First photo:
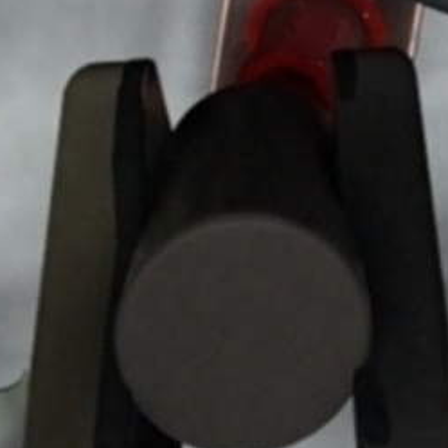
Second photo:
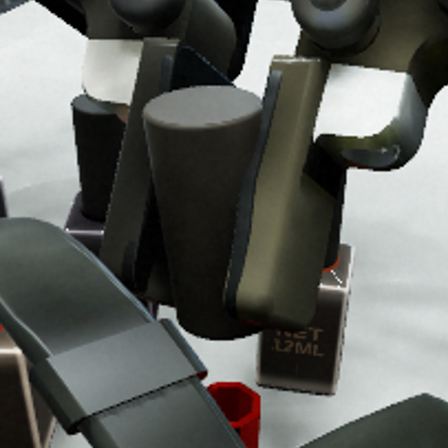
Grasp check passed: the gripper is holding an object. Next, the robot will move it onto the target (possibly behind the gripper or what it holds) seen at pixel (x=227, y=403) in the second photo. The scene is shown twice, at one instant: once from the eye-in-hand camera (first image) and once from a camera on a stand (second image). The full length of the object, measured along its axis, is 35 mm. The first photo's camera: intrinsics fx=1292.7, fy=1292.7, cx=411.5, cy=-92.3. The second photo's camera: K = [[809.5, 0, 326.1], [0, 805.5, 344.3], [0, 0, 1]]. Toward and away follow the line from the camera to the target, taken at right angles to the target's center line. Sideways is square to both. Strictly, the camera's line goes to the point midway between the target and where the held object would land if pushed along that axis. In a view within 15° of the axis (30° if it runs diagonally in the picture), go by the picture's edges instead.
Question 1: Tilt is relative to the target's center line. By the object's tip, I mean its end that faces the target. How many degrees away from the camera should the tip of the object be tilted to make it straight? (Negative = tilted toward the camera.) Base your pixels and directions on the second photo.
3°
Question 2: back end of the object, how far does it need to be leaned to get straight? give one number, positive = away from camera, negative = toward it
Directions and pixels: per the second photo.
-3°
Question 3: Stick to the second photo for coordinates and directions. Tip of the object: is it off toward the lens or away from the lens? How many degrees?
Toward the lens, 3°
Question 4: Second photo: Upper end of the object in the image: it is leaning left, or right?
left
